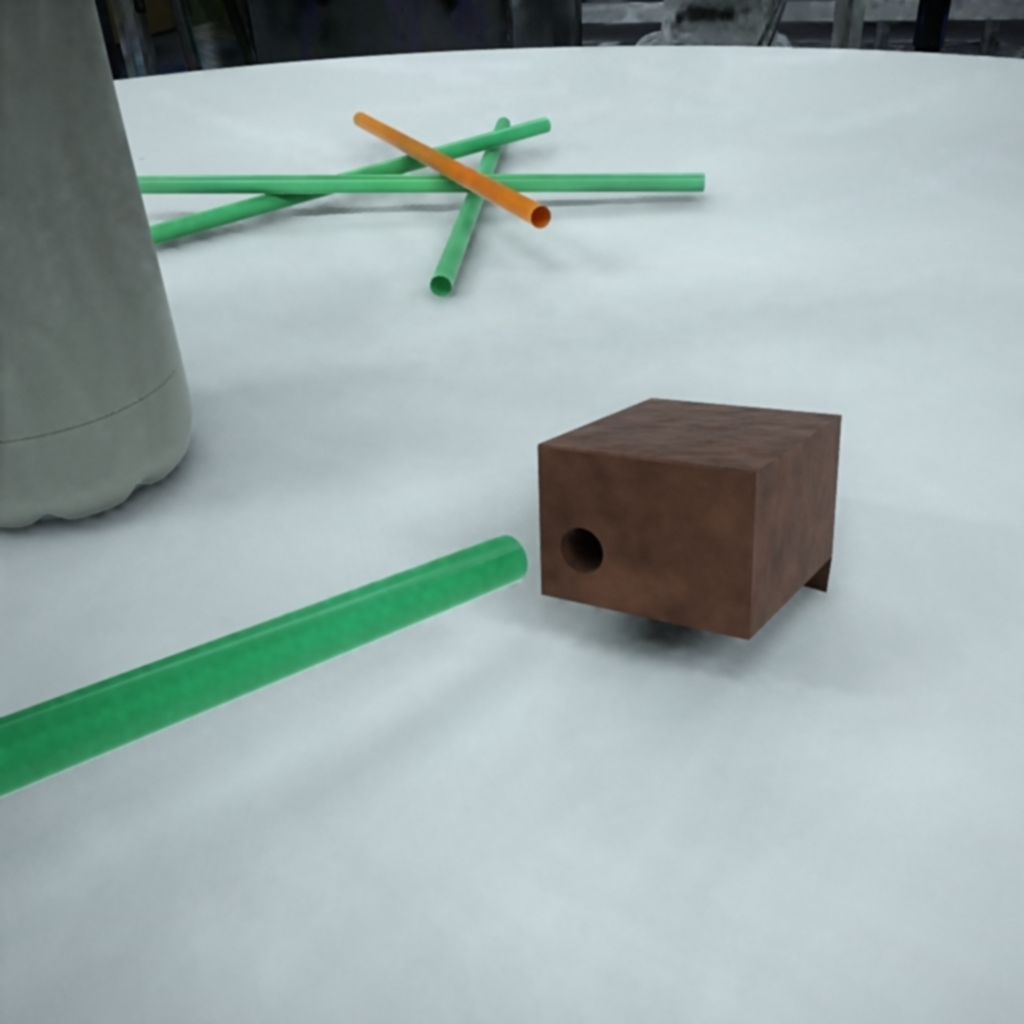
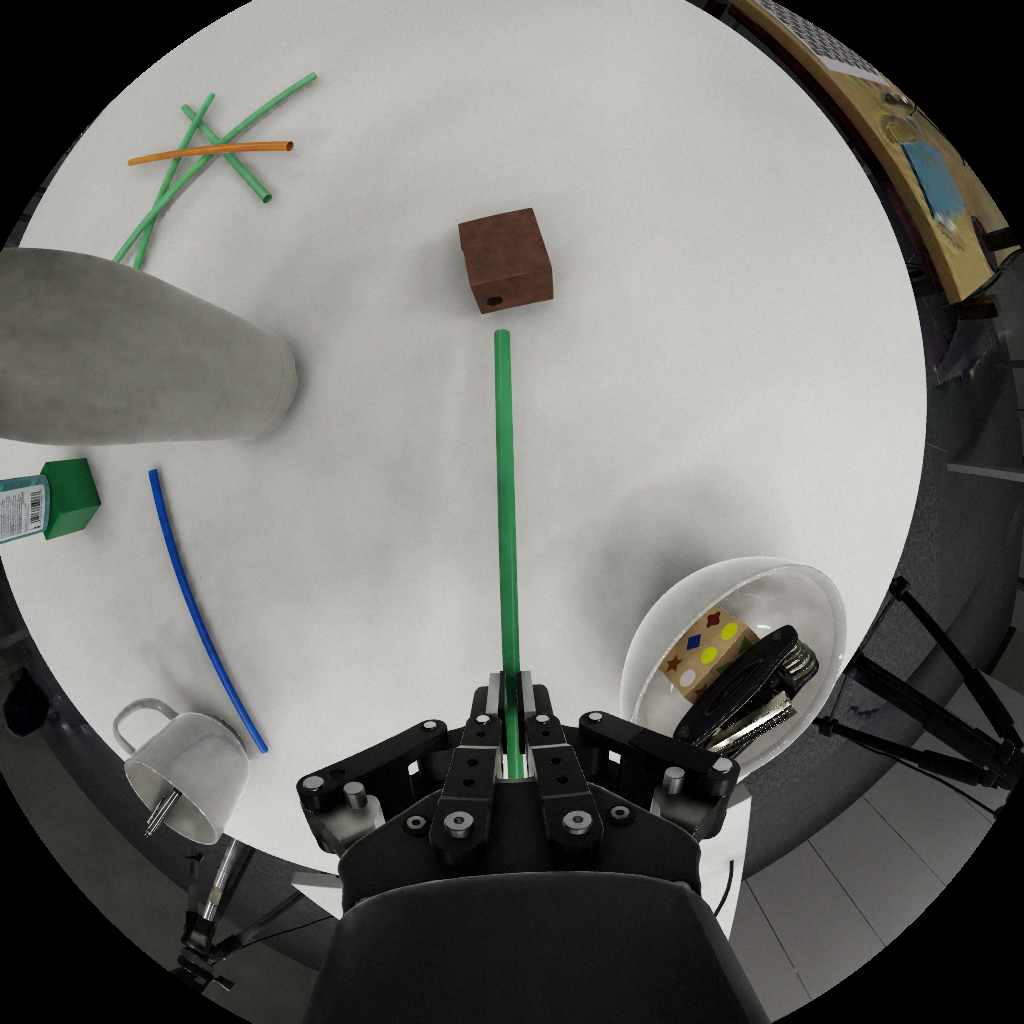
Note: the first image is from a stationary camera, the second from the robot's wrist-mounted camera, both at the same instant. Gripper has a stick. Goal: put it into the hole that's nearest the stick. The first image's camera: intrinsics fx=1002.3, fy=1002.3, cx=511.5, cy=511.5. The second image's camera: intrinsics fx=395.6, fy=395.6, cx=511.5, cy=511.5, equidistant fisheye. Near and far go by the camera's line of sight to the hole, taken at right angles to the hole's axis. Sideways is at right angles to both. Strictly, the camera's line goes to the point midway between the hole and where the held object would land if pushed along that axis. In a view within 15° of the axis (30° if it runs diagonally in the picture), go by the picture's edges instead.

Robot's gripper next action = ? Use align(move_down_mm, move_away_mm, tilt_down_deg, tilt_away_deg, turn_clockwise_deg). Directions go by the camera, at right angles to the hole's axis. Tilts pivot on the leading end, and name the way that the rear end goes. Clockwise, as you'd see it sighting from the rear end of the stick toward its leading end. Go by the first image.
align(4.9, 4.3, 6, -7, 0)
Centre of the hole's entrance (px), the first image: (581, 550)
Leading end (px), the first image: (509, 558)
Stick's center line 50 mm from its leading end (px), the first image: (233, 666)
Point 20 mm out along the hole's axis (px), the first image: (520, 587)
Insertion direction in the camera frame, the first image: [0.55, -0.27, 0.79]
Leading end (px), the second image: (502, 333)
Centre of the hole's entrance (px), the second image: (494, 301)
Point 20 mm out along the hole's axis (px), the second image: (501, 332)
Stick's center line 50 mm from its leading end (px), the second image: (504, 430)
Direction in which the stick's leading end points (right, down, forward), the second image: [-0.03, -1.00, 0.05]
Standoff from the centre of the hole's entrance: 24.1 mm
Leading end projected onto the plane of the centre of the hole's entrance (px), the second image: (493, 294)
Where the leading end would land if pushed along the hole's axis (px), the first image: (584, 516)
